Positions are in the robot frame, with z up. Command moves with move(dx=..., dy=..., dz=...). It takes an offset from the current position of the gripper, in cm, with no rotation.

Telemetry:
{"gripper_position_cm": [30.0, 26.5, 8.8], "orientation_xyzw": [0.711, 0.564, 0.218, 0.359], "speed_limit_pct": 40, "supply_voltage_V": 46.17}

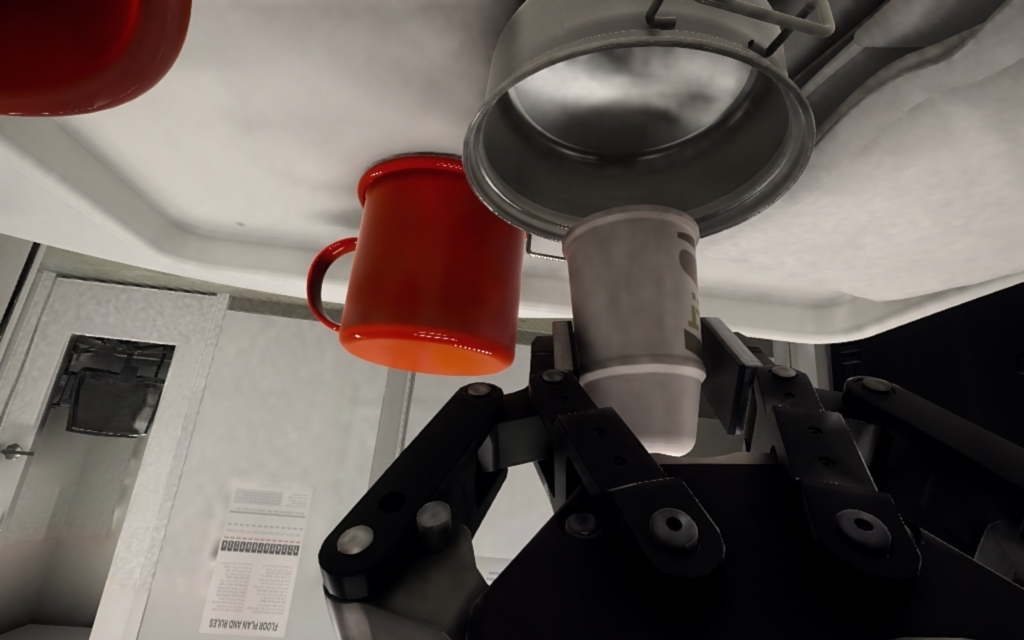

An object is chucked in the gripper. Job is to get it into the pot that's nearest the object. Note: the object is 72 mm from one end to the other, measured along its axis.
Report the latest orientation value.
[0.711, 0.564, 0.218, 0.359]

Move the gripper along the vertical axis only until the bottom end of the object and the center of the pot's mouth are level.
move(dx=0.0, dy=0.0, dz=-0.8)
